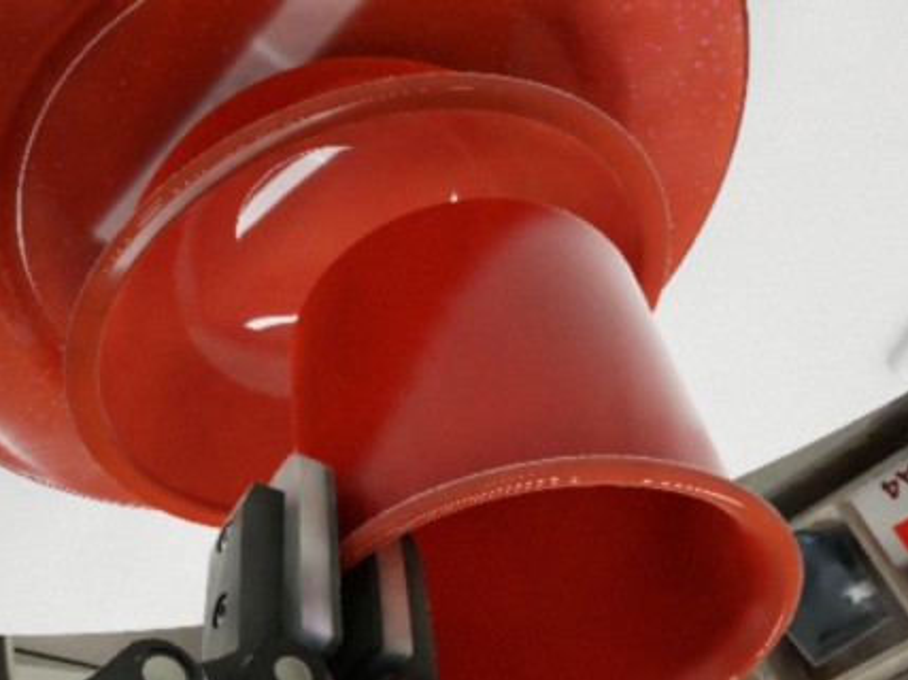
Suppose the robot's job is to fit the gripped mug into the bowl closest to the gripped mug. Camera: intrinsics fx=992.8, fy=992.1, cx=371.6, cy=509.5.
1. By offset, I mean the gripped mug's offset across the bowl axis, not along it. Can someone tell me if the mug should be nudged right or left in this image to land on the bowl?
It should be nudged left.

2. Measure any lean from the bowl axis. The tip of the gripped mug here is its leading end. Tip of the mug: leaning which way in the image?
Right

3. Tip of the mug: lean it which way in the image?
Left

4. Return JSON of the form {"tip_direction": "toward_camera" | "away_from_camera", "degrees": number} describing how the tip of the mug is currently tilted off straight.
{"tip_direction": "away_from_camera", "degrees": 11.2}

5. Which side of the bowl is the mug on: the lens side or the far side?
the lens side

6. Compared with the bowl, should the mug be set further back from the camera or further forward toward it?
Further back

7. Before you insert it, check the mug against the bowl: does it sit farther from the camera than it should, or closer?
Closer
